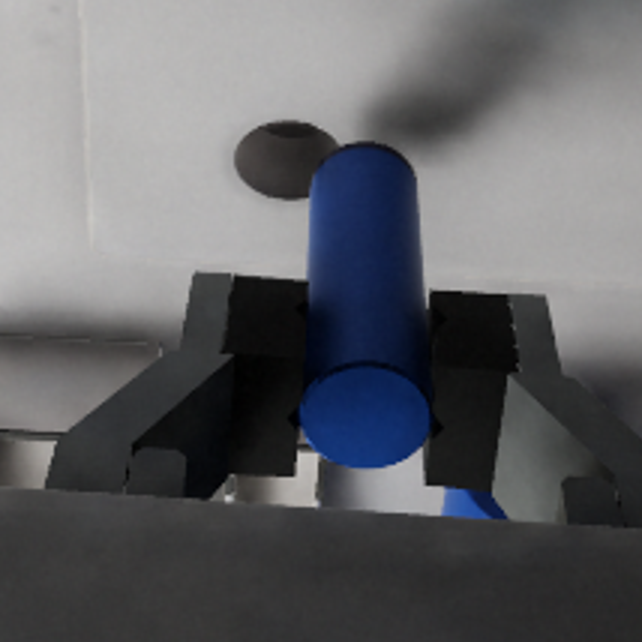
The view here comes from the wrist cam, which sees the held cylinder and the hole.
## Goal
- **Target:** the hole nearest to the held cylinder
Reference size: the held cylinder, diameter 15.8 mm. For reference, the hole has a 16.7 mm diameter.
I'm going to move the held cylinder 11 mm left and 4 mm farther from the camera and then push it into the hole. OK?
Not yet. Tilt the held cylinder's back end 13° farther from the camera, pivoting on its leading end. Then make that move, and push it straight in.
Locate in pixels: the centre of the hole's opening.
(289, 161)
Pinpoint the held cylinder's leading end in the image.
(364, 186)
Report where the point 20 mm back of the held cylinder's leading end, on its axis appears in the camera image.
(364, 268)
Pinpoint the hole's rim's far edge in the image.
(289, 200)
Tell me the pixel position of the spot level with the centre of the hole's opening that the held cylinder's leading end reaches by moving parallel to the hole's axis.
(364, 145)
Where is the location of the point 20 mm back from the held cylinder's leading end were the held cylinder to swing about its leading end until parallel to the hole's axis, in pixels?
(364, 294)
